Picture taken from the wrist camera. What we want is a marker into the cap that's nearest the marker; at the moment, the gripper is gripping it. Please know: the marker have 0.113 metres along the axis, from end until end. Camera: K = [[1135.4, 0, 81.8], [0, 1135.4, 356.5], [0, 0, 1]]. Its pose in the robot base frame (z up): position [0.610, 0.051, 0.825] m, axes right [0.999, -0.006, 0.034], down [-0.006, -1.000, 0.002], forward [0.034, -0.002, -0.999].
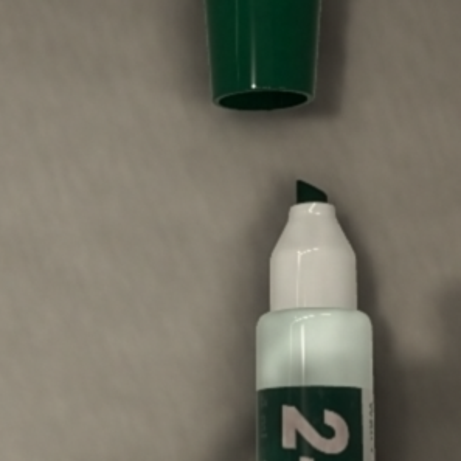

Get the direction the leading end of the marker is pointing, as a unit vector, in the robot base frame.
[0.02, 0.99, -0.13]
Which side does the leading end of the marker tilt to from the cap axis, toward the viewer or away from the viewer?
away
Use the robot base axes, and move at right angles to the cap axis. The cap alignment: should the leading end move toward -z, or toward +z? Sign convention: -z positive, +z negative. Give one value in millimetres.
-4.7
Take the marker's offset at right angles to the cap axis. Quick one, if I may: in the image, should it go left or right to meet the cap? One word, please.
left
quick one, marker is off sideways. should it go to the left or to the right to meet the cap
to the left
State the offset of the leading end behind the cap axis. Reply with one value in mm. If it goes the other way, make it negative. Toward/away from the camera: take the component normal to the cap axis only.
6.2
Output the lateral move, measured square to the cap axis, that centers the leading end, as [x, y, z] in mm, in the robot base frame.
[-7.6, 0.0, 4.7]
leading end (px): (305, 179)
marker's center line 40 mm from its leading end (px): (308, 434)
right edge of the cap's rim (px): (308, 98)
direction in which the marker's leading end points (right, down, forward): [0.01, -0.99, 0.13]
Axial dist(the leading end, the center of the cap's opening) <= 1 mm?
no
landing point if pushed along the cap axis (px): (305, 107)
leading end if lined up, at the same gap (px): (263, 174)
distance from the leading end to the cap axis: 8.9 mm
